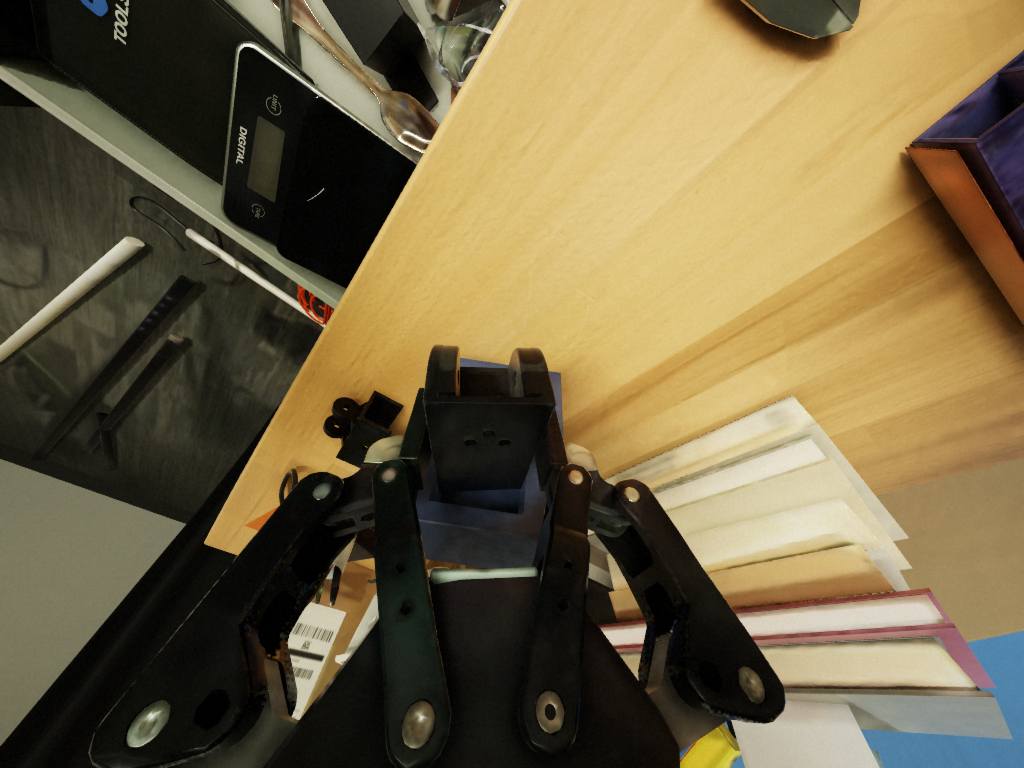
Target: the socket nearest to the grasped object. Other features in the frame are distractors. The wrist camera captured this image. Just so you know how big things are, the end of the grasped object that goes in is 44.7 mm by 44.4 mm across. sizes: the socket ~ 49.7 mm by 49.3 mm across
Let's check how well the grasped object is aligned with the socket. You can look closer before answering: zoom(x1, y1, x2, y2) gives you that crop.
zoom(320, 290, 600, 570)
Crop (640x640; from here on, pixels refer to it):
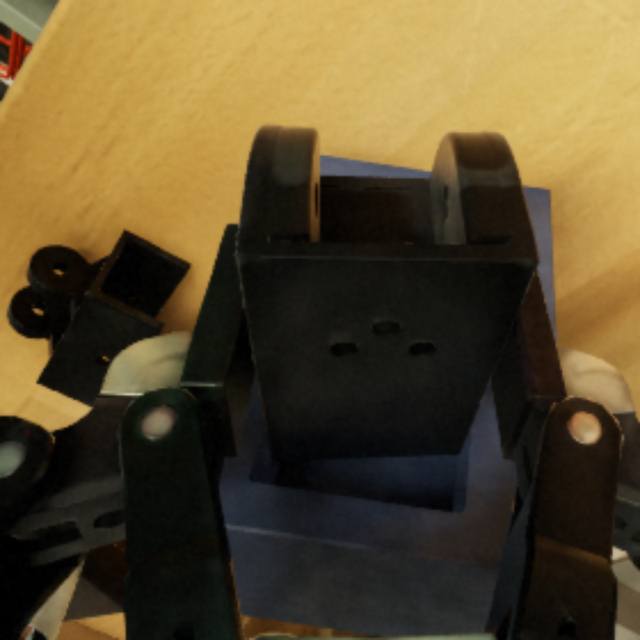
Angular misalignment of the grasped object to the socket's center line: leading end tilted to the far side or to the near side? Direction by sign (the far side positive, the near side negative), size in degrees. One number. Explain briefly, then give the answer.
If it were straight, the grasped object would be seen about 37° from end-on
It's seen about 27° from end-on
Its tail end leans 37 - 27 = 10° to the near side, so its leading end points to the far side
Answer: +10
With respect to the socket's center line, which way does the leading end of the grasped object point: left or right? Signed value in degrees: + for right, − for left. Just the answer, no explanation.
-1
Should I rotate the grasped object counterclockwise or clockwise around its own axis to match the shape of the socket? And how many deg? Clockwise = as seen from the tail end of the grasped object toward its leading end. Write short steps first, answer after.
Across its leading end, its midline runs from (276, 374) to (452, 372)
Matched to the socket, that would run from (279, 358) to (452, 387)
So it's rolled about 11° counterclockwise
Answer: clockwise, 11°
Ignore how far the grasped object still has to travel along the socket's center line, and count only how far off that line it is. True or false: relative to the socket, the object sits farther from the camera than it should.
True
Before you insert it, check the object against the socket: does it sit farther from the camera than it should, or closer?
Farther
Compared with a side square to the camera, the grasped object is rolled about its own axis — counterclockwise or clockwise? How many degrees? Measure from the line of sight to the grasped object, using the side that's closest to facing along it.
counterclockwise, 6°
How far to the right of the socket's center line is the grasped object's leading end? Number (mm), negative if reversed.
-2.8
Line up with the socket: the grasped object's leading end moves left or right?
right
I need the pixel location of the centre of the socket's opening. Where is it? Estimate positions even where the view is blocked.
(374, 405)
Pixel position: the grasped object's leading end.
(366, 373)
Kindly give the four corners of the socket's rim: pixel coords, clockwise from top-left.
(301, 318), (476, 344), (464, 514), (247, 481)
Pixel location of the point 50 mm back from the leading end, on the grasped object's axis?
(378, 256)
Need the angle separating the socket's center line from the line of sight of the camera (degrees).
34°
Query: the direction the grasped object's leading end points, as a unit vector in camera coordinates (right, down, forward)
[-0.13, 0.64, 0.76]
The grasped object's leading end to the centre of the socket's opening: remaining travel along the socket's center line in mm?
5.6 mm
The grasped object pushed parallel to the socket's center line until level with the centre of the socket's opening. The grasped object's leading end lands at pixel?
(365, 386)
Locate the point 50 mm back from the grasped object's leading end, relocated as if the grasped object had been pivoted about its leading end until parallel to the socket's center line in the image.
(378, 225)
